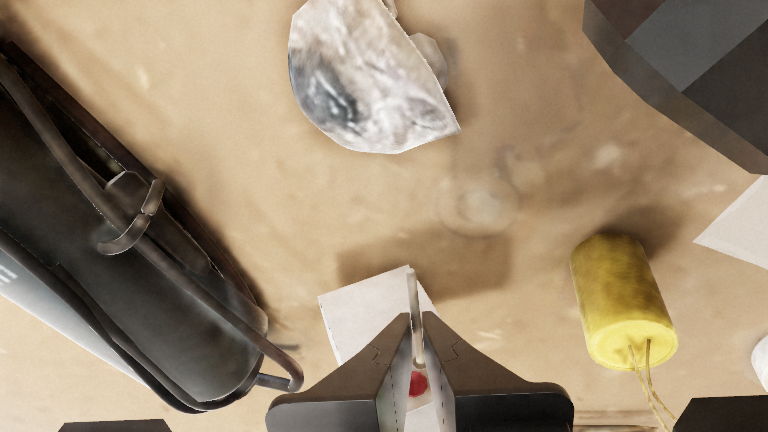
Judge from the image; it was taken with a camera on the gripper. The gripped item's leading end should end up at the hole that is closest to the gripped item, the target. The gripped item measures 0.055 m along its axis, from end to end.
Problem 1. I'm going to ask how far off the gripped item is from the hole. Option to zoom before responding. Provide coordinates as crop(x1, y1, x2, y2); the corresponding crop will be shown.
crop(370, 310, 490, 430)
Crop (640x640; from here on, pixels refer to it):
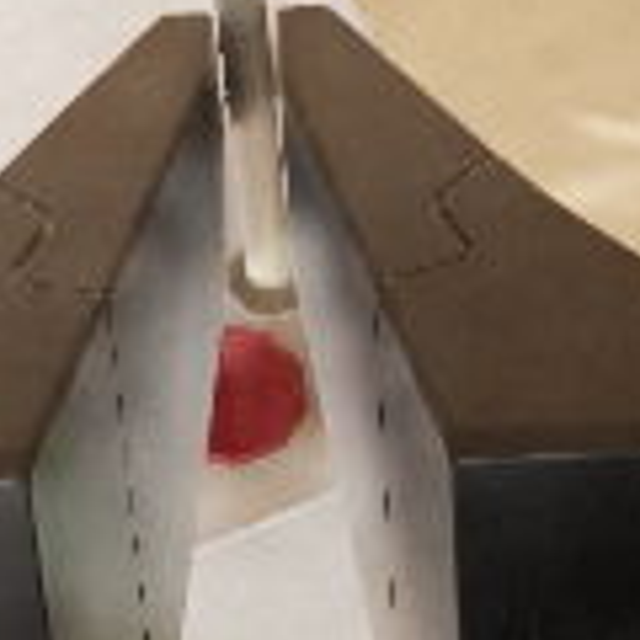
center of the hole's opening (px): (228, 393)
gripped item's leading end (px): (271, 290)
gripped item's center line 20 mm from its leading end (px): (253, 128)
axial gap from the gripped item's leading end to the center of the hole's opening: 11.1 mm
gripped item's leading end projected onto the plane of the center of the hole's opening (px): (281, 371)
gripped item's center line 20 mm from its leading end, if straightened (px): (253, 130)
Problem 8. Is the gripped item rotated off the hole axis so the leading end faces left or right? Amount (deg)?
0°
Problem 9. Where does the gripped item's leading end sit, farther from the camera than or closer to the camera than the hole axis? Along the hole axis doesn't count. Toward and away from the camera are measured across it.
farther
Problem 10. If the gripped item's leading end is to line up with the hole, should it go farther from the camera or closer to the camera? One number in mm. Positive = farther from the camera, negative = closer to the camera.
-1.5
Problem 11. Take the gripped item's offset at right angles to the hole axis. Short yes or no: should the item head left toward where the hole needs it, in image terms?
Yes
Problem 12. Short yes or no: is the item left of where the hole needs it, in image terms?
No
